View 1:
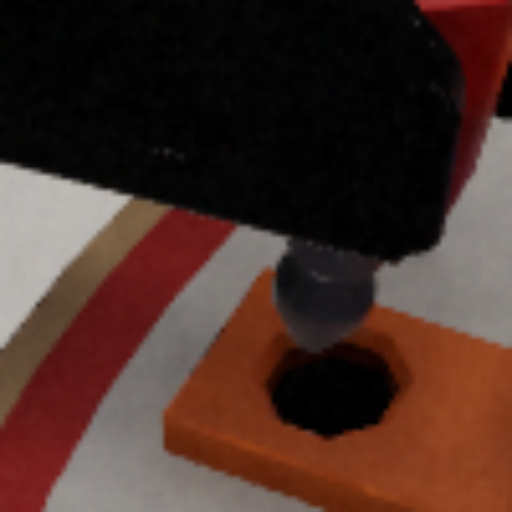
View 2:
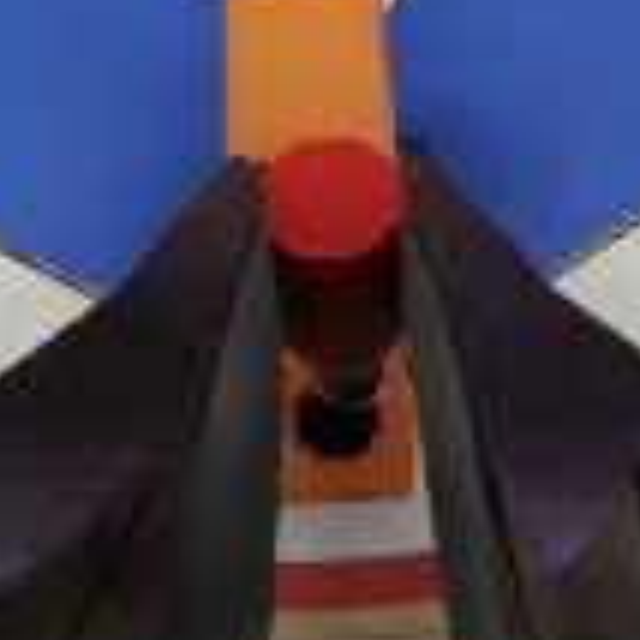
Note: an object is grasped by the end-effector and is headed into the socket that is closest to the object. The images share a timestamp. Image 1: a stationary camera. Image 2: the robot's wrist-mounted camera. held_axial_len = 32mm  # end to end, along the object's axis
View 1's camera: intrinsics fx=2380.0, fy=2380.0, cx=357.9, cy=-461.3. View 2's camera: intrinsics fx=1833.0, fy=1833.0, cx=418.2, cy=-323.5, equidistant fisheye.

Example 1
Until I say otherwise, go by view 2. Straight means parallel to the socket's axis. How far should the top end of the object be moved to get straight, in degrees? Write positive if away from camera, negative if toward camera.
-12°
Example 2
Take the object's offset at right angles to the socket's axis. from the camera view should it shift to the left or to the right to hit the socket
to the left
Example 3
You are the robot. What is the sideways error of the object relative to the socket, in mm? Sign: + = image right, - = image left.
+2.1 mm
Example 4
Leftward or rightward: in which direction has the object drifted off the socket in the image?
Rightward
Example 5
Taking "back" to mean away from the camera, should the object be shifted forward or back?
back
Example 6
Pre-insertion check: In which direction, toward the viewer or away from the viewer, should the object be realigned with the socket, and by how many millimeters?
Away from the viewer, 0.7 mm
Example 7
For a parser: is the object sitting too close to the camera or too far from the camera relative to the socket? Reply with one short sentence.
It is too close to the camera.
